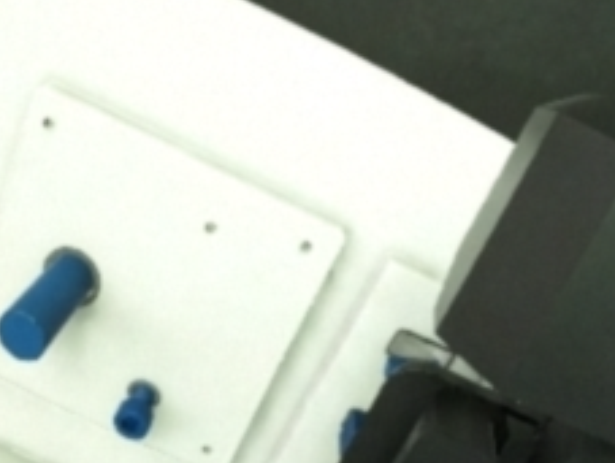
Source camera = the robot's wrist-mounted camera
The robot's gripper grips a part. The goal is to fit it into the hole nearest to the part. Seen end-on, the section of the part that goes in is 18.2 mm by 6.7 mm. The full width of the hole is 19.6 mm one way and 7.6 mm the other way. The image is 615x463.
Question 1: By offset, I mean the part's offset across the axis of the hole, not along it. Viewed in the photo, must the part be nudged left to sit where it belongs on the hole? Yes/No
No

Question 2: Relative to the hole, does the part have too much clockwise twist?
No.

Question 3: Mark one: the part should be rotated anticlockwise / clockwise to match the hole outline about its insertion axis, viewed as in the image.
clockwise

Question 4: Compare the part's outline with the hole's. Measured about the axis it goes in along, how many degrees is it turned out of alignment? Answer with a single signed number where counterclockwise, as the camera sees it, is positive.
+16 degrees

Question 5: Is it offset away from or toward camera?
Away

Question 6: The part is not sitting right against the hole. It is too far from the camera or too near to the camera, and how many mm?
Too far from the camera, by 3 mm.

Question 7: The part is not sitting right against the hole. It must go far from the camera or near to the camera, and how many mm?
Near to the camera, by 3 mm.
